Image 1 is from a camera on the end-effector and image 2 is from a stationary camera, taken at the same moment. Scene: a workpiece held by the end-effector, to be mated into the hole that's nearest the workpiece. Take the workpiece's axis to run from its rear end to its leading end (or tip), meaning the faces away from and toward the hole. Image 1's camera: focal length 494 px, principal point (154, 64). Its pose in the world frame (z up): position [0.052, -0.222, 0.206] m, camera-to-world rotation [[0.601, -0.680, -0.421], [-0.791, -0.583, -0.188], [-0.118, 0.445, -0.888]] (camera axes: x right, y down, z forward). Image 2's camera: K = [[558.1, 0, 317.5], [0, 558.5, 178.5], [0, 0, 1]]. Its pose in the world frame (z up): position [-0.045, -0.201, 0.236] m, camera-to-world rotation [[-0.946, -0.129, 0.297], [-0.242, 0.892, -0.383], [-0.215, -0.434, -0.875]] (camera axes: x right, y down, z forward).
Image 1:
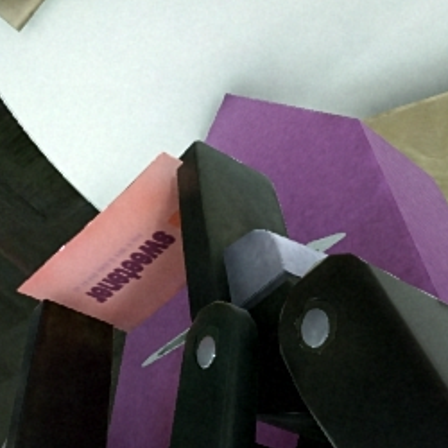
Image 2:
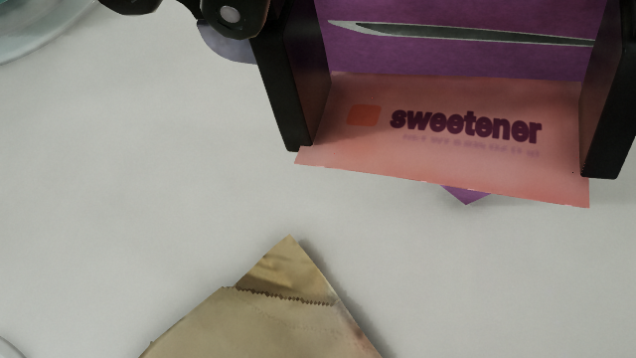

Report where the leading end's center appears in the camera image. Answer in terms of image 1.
(195, 279)
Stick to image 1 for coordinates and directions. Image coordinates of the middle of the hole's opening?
(229, 308)
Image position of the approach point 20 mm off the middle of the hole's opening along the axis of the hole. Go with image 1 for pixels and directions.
(170, 270)
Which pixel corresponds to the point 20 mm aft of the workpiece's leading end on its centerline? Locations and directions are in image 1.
(128, 250)
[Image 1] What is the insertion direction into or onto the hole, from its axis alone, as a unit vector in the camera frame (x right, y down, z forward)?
[0.79, 0.58, 0.19]
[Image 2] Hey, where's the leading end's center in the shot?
(450, 74)
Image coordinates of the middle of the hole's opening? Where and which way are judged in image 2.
(474, 33)
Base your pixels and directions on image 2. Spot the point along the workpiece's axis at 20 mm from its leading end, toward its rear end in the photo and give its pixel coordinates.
(440, 136)
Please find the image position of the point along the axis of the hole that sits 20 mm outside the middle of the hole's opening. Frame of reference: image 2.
(463, 97)
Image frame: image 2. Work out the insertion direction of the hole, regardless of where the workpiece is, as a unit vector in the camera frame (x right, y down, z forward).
[0.24, -0.89, 0.38]
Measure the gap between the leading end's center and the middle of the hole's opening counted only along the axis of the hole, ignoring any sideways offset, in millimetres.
15.0 mm
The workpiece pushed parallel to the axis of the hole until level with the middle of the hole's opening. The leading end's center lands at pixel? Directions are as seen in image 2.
(458, 27)
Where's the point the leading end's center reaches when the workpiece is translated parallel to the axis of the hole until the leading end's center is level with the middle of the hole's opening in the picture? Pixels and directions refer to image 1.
(239, 308)
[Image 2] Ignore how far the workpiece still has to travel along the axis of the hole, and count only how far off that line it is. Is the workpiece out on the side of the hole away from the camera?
No
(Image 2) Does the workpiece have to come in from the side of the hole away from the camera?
No
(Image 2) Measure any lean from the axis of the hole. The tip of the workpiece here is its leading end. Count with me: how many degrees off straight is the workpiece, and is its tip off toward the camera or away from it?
9 degrees, away from the camera.
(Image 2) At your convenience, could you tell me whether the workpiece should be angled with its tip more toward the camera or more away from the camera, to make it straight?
Toward
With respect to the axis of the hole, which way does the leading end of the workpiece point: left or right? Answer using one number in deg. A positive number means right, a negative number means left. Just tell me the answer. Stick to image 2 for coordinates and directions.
-1
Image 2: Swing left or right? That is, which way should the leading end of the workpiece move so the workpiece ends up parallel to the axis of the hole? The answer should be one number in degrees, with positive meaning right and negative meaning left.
1
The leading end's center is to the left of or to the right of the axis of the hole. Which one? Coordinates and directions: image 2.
left
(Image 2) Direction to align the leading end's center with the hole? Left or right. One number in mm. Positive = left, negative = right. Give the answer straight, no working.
-4.3
